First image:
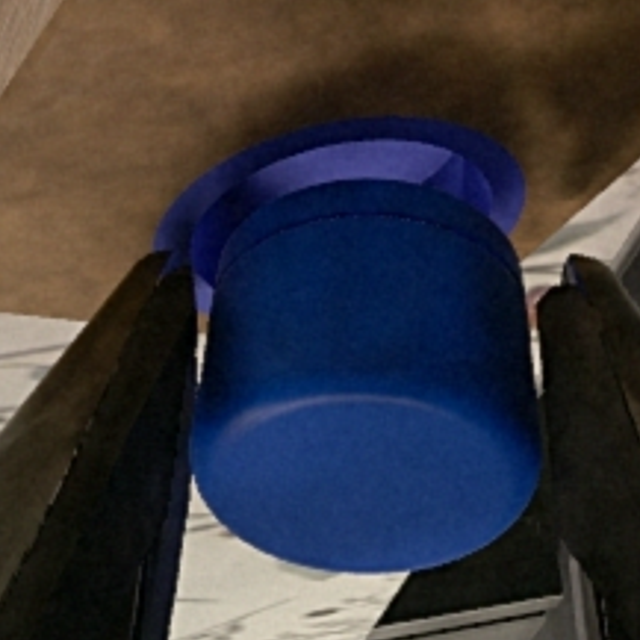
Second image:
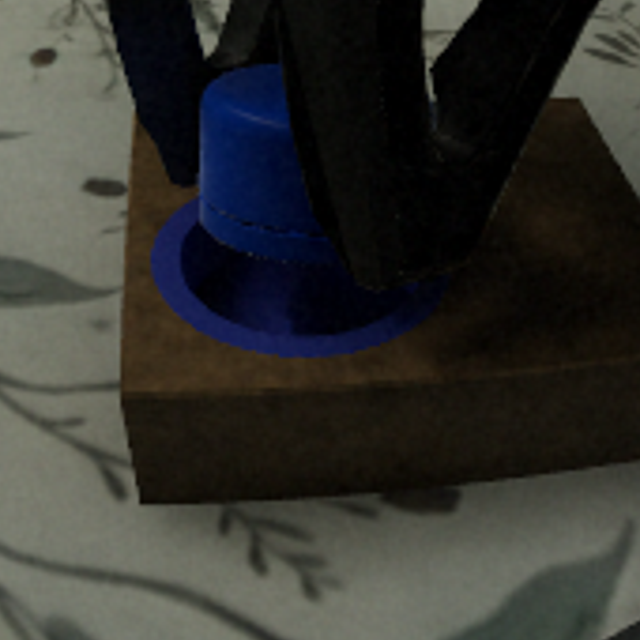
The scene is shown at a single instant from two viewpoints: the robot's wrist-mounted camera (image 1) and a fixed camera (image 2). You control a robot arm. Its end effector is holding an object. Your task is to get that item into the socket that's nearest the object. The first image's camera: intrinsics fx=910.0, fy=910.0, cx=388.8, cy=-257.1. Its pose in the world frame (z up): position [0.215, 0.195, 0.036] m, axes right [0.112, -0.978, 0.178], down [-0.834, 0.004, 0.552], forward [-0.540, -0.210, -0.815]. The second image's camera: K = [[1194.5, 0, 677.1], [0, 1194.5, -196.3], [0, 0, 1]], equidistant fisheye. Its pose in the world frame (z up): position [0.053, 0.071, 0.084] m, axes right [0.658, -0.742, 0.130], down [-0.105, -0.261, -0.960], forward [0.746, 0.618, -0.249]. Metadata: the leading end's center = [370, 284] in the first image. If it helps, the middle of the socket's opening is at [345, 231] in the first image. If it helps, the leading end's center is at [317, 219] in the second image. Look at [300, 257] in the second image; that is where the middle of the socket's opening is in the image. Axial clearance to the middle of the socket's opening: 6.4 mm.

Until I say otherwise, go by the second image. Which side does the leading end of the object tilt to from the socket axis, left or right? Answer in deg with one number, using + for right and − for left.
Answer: -1

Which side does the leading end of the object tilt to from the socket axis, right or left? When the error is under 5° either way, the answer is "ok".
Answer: ok

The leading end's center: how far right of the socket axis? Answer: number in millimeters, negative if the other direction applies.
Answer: +2.2

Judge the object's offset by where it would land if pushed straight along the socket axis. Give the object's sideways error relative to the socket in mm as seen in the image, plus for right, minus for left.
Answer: +2.2 mm

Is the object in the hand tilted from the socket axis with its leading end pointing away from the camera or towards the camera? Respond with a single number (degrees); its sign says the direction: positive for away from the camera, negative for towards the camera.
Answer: -14

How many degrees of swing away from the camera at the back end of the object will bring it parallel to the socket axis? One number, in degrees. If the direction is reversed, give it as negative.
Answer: -14
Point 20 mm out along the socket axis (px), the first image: [376, 457]
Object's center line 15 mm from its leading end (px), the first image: [366, 455]
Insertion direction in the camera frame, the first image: [-0.18, -0.55, 0.81]
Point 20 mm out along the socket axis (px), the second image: [298, 127]
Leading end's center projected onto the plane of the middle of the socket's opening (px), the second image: [317, 258]
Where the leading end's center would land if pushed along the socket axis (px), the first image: [360, 221]

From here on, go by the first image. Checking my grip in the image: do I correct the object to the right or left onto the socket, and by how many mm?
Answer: Left, 1.7 mm

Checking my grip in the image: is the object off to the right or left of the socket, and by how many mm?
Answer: Right, 1.7 mm

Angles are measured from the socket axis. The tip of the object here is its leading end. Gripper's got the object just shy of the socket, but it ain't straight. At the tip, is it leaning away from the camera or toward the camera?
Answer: Away

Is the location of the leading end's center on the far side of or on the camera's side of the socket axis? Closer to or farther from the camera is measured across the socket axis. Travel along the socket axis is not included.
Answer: Camera's side

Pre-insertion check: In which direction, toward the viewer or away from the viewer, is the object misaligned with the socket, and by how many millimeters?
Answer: Toward the viewer, 1.5 mm
